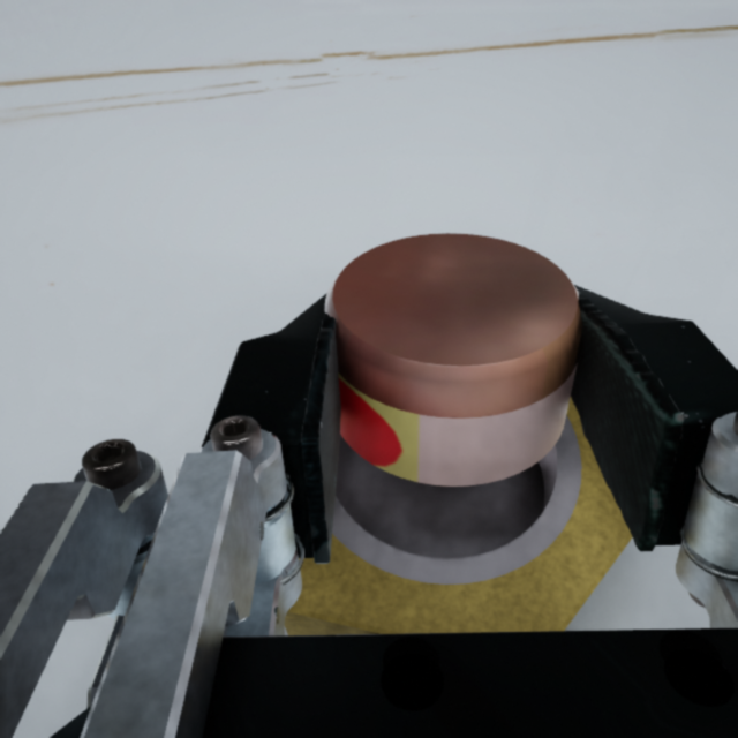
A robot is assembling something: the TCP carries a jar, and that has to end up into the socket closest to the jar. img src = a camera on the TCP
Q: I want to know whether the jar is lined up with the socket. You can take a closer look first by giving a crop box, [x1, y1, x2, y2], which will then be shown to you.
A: [260, 290, 690, 720]
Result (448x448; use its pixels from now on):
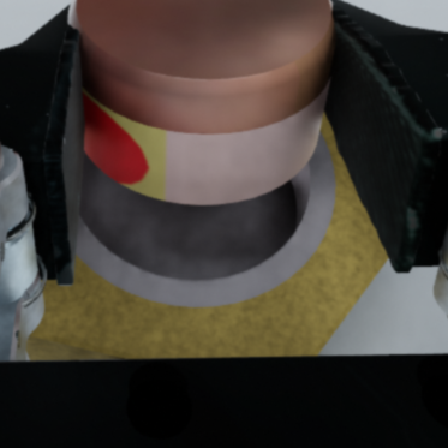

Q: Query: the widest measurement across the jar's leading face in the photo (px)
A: 237

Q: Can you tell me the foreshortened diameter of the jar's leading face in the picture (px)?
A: 158

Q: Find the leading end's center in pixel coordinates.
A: (194, 119)

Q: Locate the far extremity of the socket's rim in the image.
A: (200, 72)

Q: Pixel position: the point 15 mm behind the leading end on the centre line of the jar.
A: (198, 56)

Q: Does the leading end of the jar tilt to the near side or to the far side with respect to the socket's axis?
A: Near side

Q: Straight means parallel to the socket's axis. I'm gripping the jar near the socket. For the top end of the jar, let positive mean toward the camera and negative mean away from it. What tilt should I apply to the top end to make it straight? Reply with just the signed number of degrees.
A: 12

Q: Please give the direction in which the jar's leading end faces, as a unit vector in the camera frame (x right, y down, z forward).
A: [0.03, 0.78, 0.63]

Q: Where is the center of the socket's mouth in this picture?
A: (188, 164)

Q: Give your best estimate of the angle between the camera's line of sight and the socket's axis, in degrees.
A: 32

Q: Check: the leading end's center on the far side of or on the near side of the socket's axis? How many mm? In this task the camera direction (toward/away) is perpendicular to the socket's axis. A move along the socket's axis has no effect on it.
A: 5.7 mm to the far side

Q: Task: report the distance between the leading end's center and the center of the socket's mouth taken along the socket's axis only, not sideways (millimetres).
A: 7.5

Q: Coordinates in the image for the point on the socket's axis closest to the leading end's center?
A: (190, 143)

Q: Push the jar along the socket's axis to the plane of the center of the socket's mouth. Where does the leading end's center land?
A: (191, 140)

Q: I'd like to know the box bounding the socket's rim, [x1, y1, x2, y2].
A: [68, 71, 310, 279]

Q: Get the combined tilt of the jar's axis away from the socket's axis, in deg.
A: 13
